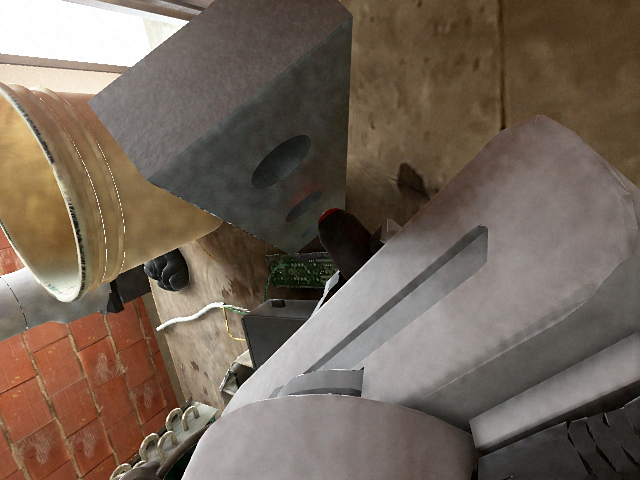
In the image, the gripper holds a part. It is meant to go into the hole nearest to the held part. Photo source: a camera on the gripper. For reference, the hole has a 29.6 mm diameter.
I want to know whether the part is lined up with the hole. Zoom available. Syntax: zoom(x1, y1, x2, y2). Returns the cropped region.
zoom(250, 160, 390, 300)
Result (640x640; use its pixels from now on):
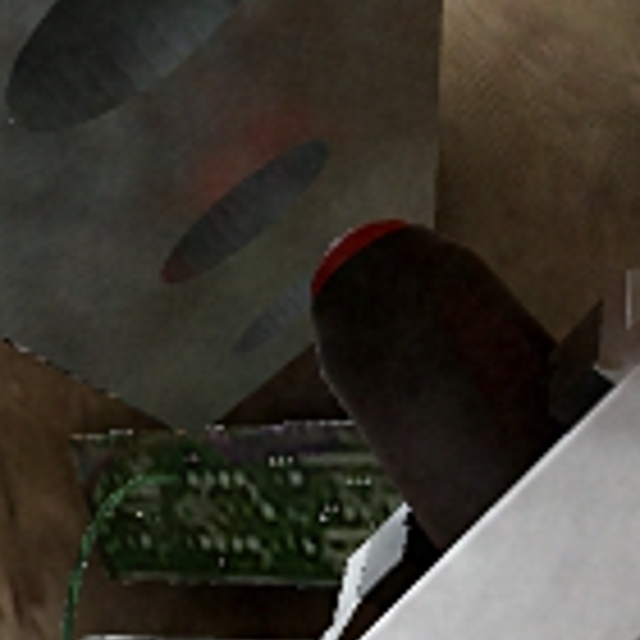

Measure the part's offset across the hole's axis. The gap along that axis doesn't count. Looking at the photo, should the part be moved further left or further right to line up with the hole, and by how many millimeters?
Further left, 8 mm

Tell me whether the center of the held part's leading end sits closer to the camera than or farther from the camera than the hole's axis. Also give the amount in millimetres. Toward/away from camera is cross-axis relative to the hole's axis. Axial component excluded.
Can't tell exactly from this view: probably between 9 mm closer and 2 mm farther. I'd look again from closer, or from another side.

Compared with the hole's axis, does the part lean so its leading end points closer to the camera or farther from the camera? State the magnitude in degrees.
farther, 14°

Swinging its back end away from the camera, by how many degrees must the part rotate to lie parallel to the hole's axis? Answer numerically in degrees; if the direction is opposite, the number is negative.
14

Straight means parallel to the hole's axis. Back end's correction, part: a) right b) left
a

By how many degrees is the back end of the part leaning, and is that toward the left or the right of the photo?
3°, toward the left.

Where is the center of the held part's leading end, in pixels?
(348, 244)

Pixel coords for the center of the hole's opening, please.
(246, 213)

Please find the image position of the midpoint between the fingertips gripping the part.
(535, 443)

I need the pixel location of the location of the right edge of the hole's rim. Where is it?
(329, 143)

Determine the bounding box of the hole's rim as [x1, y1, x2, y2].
[161, 139, 330, 283]

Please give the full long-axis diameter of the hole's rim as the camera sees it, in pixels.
217 px

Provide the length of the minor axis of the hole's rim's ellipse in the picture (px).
53 px

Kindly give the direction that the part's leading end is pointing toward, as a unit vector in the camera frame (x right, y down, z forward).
[-0.54, -0.75, 0.37]

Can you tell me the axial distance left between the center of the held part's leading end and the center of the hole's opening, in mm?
13 mm

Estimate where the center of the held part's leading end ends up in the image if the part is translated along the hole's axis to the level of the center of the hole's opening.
(286, 171)

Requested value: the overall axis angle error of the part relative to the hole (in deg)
14°
